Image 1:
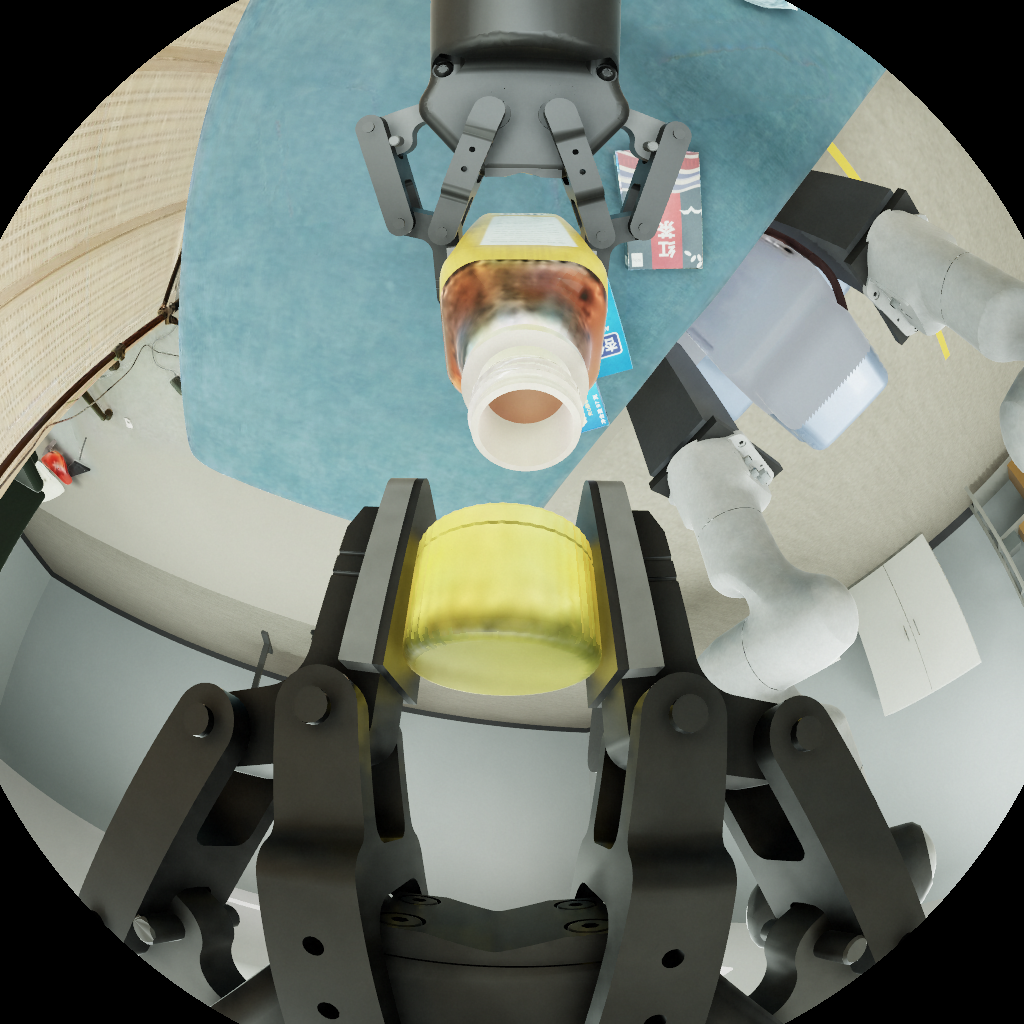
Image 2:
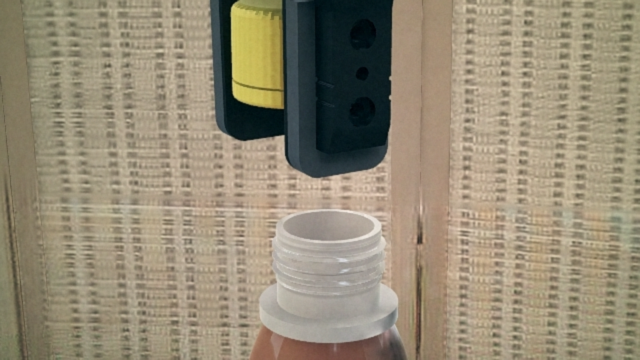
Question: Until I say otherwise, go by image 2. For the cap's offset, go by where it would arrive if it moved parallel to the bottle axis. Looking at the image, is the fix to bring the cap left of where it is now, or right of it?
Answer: The fix is to bring it right.
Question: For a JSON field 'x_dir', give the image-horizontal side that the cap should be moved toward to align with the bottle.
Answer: right
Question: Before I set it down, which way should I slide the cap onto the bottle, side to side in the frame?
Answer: Right
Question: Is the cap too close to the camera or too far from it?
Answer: Too far
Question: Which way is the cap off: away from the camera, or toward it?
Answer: away
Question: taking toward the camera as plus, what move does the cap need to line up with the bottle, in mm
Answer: +1.0 mm
